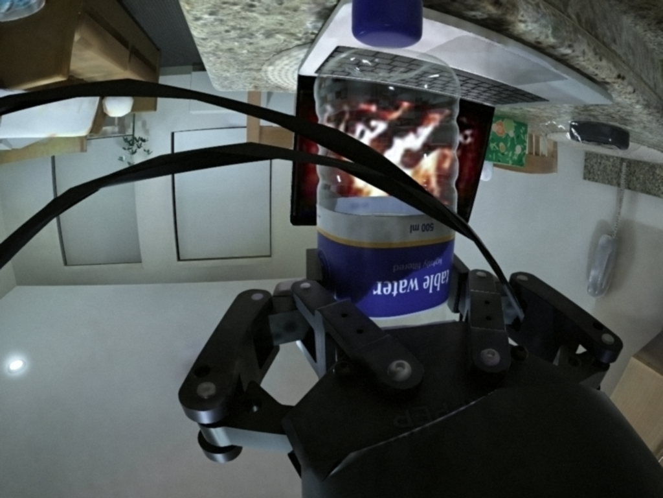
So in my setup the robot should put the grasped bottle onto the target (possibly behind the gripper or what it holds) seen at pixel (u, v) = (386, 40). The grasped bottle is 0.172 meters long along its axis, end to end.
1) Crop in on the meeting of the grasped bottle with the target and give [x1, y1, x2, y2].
[220, 0, 520, 300]
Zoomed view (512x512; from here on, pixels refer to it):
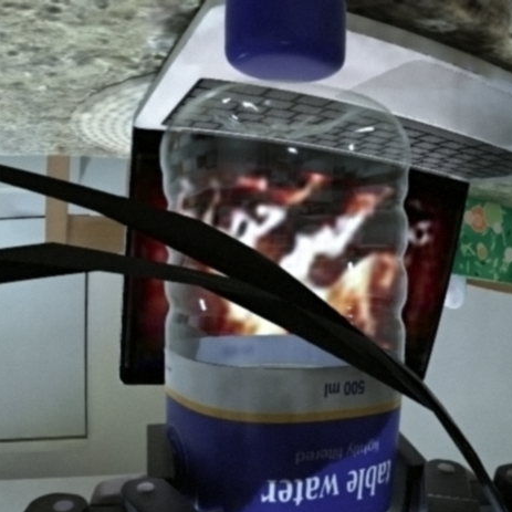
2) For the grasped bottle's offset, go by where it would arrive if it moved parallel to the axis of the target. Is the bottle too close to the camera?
No.
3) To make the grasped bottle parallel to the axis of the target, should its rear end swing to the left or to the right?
Left
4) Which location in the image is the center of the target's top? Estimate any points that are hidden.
[284, 69]
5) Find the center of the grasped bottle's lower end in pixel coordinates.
[281, 107]
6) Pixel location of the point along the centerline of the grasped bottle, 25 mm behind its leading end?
[282, 196]
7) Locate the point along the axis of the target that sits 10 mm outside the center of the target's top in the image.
[283, 105]
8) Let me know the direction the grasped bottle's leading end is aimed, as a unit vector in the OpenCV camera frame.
[-0.01, -0.96, -0.28]
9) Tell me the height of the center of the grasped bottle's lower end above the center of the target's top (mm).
8.1 mm
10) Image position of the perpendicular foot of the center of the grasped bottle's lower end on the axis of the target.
[283, 98]
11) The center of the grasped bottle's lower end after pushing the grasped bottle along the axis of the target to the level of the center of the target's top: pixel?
[282, 80]
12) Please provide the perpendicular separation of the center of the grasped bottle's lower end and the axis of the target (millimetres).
8.6 mm
